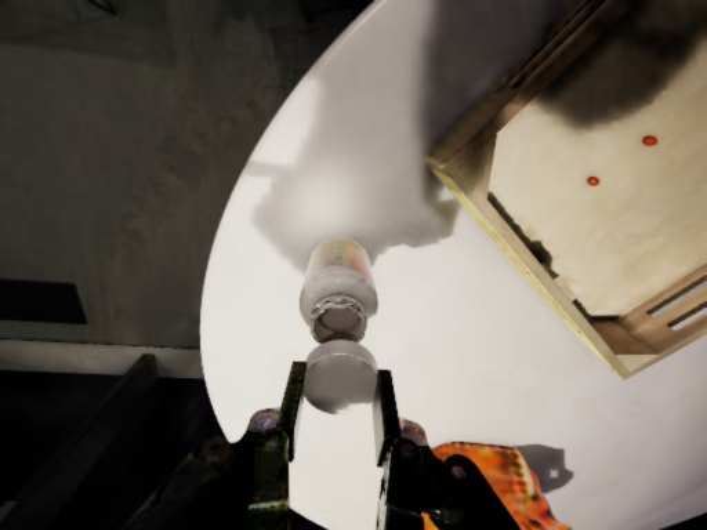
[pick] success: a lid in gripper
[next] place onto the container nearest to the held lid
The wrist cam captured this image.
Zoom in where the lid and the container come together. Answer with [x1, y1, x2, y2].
[270, 280, 420, 430]
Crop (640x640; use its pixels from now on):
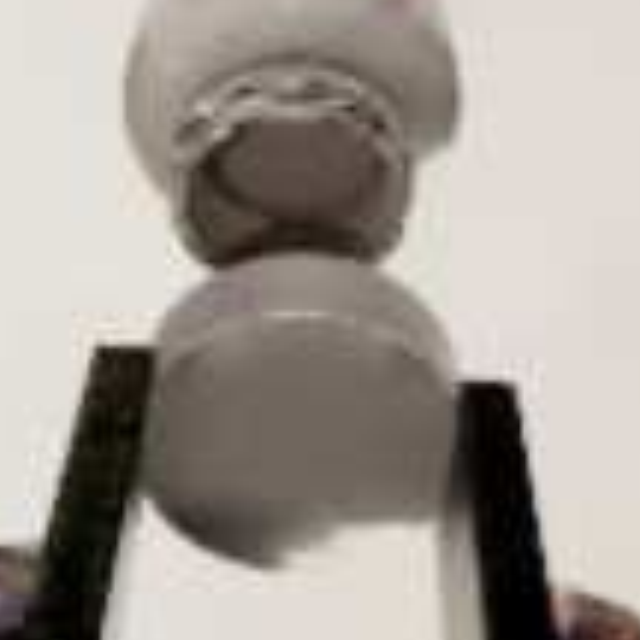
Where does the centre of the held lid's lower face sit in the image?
(300, 384)
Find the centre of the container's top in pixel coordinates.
(290, 210)
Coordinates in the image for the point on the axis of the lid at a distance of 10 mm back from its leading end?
(298, 443)
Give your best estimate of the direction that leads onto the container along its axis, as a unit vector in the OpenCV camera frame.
[-0.03, -0.43, 0.90]
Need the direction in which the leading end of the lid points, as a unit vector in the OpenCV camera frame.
[-0.02, -0.36, 0.93]
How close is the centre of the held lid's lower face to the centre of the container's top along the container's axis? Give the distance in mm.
30.4 mm
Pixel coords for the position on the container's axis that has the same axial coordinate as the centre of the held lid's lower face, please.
(287, 363)
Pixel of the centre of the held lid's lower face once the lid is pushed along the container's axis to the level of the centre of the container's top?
(302, 229)
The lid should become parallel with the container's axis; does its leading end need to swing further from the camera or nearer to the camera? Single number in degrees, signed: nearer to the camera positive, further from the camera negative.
5
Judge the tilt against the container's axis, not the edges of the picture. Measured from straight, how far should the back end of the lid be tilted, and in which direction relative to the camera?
5°, away from the camera
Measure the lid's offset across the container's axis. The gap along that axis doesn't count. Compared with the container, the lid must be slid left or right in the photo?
Left
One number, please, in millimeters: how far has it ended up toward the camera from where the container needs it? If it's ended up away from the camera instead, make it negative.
-3.6 mm
